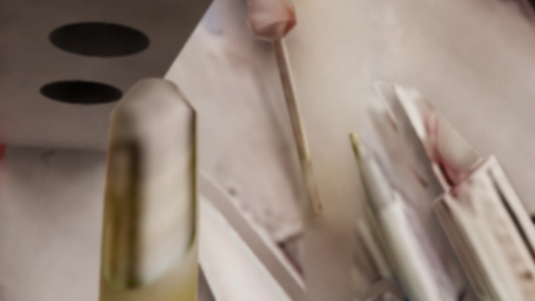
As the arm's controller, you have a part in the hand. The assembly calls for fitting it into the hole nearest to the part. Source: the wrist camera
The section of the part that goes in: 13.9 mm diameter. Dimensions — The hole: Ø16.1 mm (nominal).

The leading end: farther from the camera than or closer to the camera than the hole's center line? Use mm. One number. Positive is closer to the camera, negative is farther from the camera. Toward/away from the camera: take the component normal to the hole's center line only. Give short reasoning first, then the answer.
Leading end at (156,83), hole at (99,40)
Gap along the axis ≈ 6.7 mm
Pushed straight in, it lands at (157,43)
Its miss has a component of 0.3 px farther from the camera
Scale that way ≈ 2.16 px/mm
Offset = 0.3 / 2.16 = 0.1 mm
Answer: -0.1

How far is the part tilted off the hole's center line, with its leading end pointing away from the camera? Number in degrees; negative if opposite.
-1

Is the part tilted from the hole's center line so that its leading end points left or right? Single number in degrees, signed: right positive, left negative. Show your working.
Leading end at (156,83)
30 mm back along its center line: (148,280)
If it were straight, that would be at (150,280)
The difference has a component of 2.0 px left
At about 6.83 px/mm, that's 2.0 / 6.83 = 0.3 mm
Its rear end leans asin(0.3 / 30) = 1° that way, so its leading end points right
Answer: 1
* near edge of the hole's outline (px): (98,22)
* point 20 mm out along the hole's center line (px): (93,164)
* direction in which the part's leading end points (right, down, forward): [0.03, -0.95, 0.30]
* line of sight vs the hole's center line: 70 degrees
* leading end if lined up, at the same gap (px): (97,80)
